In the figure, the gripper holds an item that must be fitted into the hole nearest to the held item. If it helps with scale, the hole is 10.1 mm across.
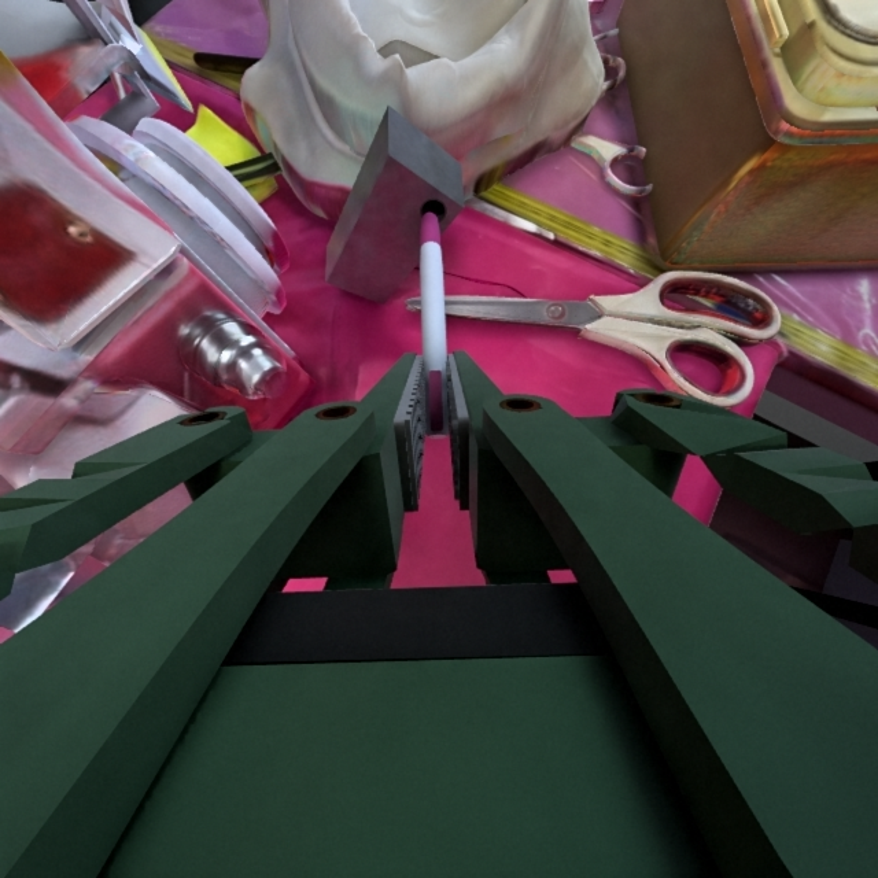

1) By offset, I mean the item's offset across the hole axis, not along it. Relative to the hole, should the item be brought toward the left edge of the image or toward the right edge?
It should be brought toward the right edge.
